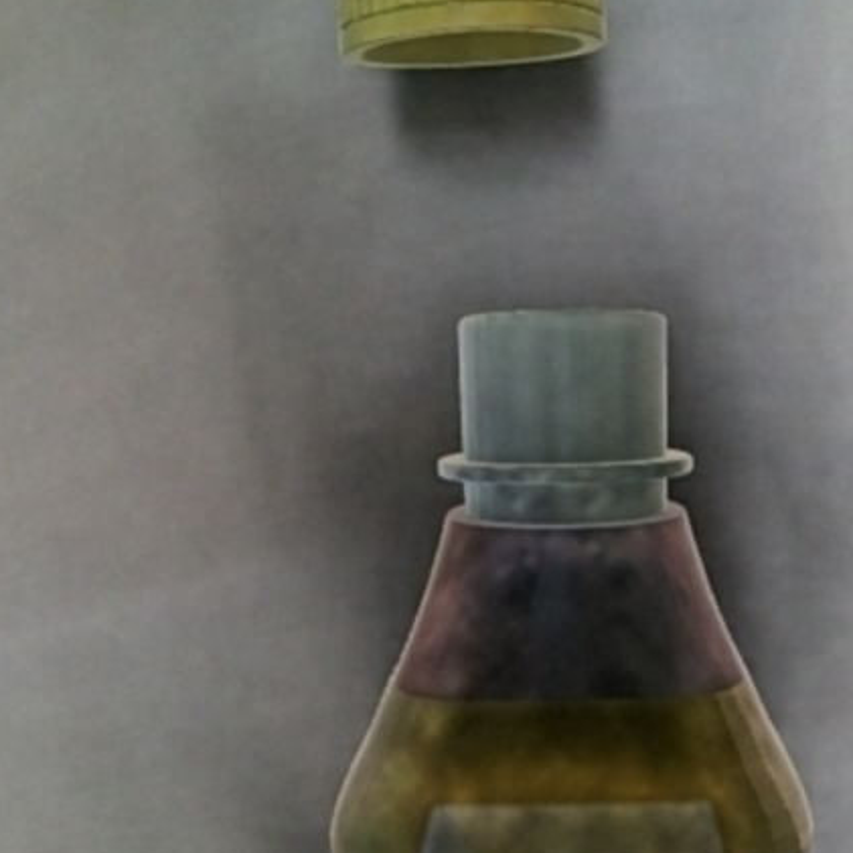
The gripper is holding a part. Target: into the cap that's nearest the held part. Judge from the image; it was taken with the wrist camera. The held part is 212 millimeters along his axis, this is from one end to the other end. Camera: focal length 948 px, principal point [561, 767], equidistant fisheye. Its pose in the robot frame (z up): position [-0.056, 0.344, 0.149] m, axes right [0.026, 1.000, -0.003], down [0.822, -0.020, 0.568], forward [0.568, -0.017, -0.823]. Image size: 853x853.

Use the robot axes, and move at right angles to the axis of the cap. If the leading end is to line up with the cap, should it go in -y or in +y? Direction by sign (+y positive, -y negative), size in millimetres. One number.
-9.3
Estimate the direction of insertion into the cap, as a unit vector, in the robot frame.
[-1.00, 0.00, 0.00]
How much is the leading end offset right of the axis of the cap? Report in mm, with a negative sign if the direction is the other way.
+9.4
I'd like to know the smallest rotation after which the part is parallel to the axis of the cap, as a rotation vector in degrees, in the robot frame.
[0, 11, 0]
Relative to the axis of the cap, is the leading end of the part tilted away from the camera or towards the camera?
Away
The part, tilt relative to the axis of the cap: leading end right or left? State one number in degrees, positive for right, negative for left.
+1
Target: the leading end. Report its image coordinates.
[562, 315]
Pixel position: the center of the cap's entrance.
[472, 49]
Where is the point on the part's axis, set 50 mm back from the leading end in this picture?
[569, 692]
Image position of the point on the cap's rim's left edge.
[361, 58]
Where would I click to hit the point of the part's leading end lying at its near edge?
[566, 308]
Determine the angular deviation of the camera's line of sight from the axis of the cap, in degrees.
81°
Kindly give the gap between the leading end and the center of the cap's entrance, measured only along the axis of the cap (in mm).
34.2 mm
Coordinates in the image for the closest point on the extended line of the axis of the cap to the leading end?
[485, 320]
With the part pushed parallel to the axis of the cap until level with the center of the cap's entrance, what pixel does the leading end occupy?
[554, 48]
